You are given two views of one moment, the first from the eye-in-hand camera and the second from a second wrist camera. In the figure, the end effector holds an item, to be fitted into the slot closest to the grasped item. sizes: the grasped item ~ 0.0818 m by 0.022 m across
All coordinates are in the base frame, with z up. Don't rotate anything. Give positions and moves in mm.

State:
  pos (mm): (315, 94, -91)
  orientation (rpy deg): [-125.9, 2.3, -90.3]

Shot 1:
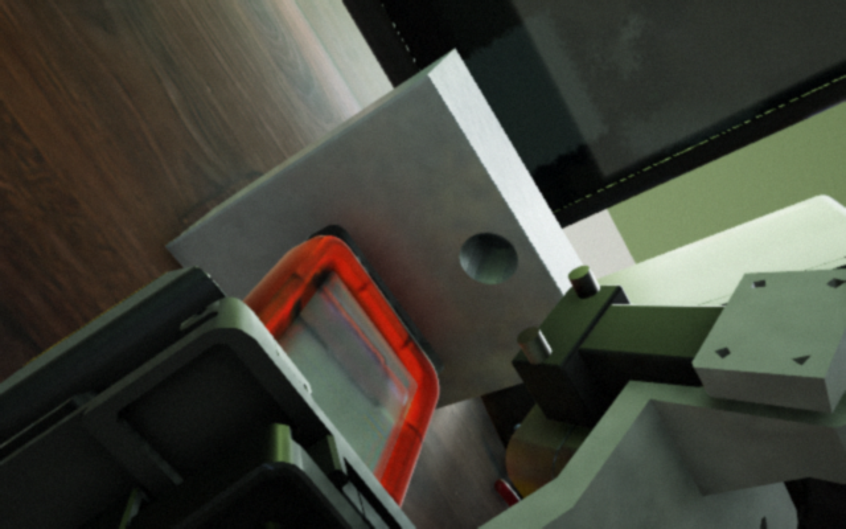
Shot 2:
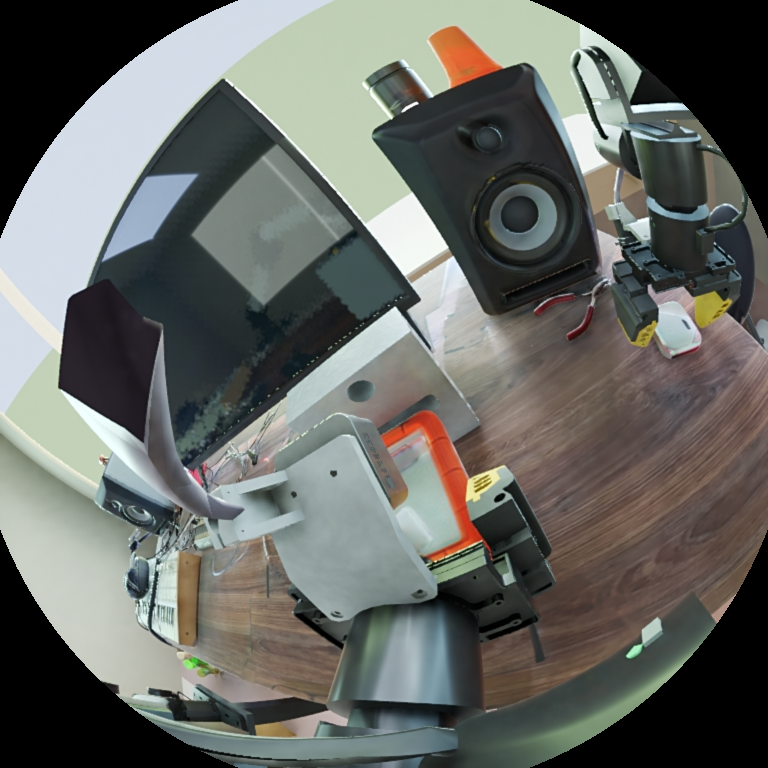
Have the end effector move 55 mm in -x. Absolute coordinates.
(260, 94, -91)
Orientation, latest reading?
[-125.9, 2.3, -90.3]
